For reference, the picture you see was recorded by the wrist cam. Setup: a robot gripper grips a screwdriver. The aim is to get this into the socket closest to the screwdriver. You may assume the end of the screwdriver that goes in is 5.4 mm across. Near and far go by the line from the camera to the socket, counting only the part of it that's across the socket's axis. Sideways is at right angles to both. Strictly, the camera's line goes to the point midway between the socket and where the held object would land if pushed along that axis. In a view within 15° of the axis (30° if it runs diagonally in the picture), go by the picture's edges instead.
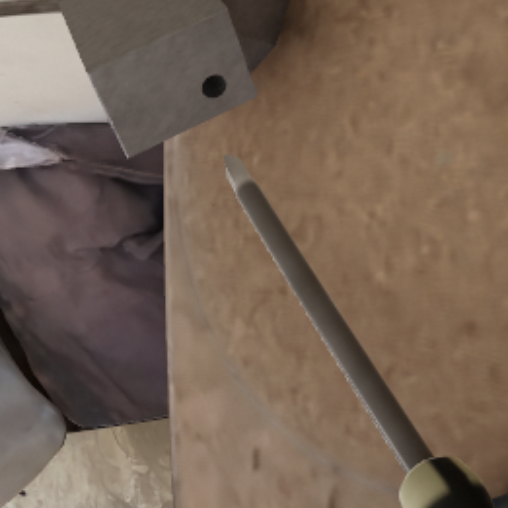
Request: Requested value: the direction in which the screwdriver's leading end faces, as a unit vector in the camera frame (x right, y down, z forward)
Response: [-0.45, -0.59, 0.67]

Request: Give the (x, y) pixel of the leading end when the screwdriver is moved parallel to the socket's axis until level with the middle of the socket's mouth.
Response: (192, 100)

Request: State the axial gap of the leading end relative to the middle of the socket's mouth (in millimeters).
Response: 27.0 mm

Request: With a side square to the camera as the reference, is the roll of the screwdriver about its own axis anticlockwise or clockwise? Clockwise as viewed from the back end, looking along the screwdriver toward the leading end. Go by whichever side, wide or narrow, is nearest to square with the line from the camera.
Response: clockwise

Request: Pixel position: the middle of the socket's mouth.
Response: (214, 86)

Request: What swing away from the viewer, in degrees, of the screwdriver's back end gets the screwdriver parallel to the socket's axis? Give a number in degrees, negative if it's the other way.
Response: -3

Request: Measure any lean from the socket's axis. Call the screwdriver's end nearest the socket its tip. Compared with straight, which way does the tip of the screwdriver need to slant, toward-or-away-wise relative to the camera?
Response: Away from the camera

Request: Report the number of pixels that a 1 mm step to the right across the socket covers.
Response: 4.0

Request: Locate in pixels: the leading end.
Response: (226, 156)

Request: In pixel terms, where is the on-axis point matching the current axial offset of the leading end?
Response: (250, 140)

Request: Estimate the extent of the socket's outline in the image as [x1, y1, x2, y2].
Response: [201, 74, 226, 98]

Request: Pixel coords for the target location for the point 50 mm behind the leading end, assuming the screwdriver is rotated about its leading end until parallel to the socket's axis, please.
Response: (313, 294)

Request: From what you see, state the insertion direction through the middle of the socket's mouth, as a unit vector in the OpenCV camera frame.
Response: [-0.44, -0.55, 0.71]
